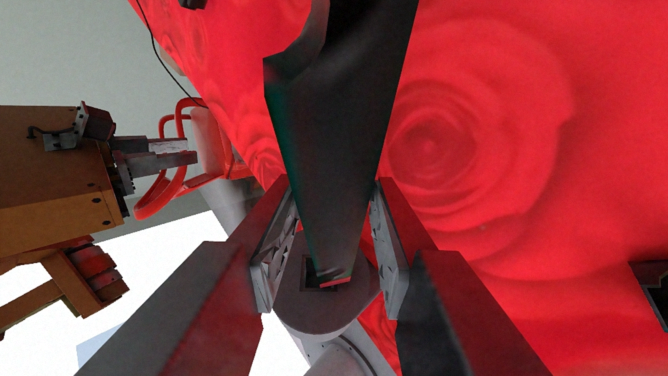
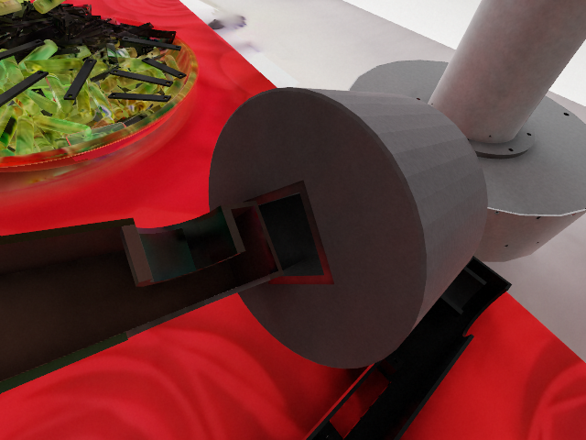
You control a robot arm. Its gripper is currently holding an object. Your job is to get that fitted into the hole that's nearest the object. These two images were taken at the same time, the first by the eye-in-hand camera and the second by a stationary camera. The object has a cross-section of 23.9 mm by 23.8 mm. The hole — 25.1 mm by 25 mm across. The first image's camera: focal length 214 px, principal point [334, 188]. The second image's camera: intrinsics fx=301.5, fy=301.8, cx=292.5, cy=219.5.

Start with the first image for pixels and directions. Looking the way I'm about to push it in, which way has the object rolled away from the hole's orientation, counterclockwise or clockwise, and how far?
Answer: Counterclockwise, 11°.

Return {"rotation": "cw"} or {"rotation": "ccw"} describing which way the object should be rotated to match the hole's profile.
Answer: {"rotation": "cw"}

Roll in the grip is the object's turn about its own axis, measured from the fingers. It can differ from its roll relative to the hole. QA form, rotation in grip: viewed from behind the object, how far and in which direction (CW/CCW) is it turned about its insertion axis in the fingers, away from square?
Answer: 15° CCW

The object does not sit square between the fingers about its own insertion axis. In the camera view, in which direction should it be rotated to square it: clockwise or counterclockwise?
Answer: Clockwise

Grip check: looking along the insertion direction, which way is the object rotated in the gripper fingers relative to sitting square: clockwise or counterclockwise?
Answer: Counterclockwise

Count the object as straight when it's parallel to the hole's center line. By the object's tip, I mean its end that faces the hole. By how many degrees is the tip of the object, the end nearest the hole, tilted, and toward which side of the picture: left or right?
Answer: 4° to the right

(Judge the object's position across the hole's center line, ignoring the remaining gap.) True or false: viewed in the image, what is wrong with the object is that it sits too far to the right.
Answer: True

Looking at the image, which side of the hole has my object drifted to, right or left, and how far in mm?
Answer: Right, 10.6 mm

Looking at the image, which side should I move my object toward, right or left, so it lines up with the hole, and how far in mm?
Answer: Left, 10.6 mm

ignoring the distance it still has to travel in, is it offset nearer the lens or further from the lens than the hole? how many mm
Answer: further from the lens, 1.1 mm

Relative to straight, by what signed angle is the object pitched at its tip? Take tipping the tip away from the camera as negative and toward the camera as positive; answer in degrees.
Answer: -6°

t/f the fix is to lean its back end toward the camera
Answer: false

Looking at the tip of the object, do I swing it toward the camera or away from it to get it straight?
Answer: Toward
